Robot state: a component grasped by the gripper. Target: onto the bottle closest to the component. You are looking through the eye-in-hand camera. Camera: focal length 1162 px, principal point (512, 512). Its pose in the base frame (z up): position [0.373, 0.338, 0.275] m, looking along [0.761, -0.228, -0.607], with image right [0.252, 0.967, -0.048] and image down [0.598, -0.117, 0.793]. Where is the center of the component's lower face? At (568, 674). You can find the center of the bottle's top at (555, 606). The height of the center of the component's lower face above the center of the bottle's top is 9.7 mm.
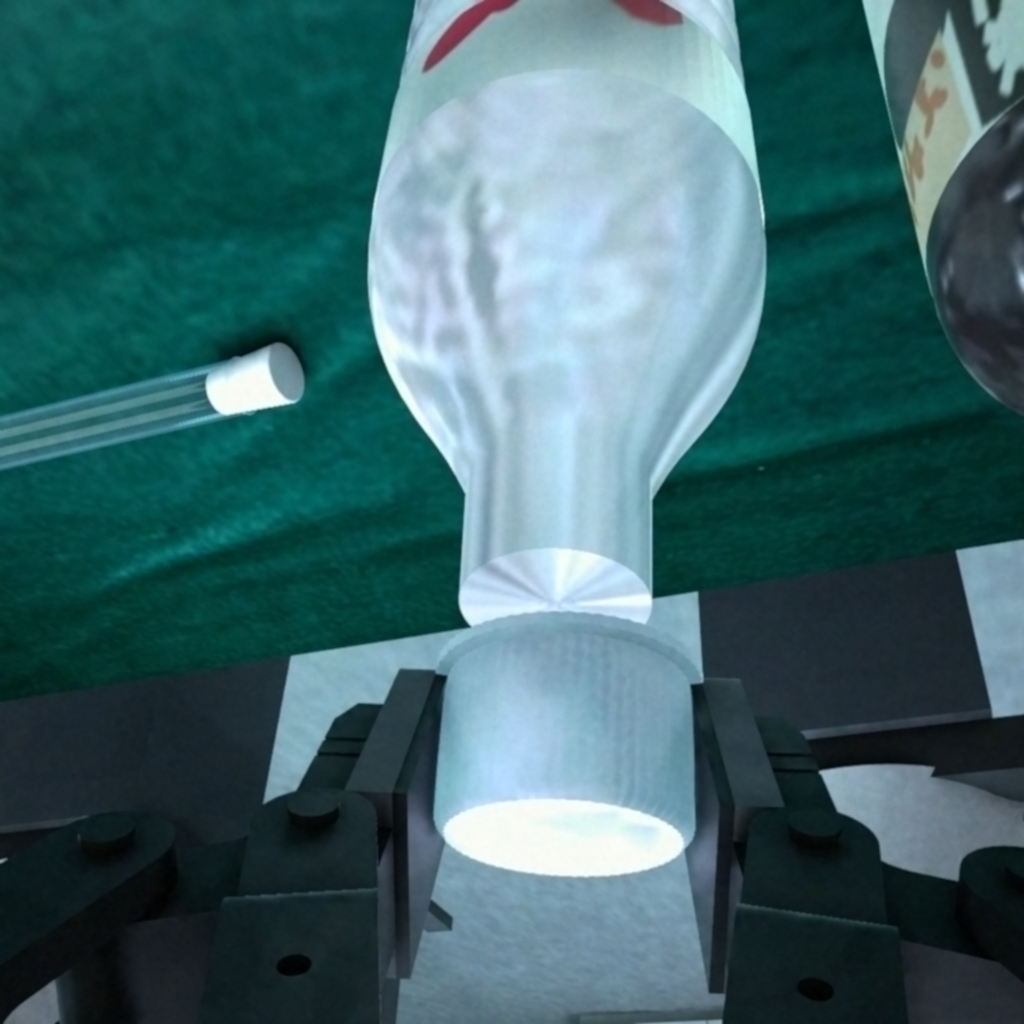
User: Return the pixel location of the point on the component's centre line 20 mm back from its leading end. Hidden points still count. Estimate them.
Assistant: (563, 824)
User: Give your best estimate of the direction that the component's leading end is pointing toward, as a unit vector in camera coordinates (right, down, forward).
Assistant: [0.06, -0.83, 0.55]
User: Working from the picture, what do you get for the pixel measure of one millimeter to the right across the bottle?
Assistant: 7.4
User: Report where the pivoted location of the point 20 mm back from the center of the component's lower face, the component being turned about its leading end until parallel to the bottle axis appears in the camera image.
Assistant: (565, 820)
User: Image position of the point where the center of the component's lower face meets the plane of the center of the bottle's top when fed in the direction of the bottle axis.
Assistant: (570, 611)
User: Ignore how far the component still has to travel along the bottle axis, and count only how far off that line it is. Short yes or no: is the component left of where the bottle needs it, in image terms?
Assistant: No
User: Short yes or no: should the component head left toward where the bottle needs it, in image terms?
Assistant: Yes
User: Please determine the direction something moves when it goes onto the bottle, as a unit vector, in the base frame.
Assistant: [0.00, 0.00, -1.00]
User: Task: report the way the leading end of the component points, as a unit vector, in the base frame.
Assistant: [-0.06, 0.03, -1.00]
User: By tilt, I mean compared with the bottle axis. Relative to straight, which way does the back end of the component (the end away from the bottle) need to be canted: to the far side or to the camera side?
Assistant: Camera side
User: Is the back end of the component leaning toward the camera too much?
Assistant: No
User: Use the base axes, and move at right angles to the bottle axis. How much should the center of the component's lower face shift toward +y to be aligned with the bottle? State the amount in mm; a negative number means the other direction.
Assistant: -2
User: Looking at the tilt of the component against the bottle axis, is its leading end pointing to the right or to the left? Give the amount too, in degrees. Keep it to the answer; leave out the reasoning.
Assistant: Right, 1 degree
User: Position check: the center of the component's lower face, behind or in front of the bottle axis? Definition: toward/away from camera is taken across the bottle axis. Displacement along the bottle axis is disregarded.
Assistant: Behind
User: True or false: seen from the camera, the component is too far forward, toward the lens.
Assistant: False
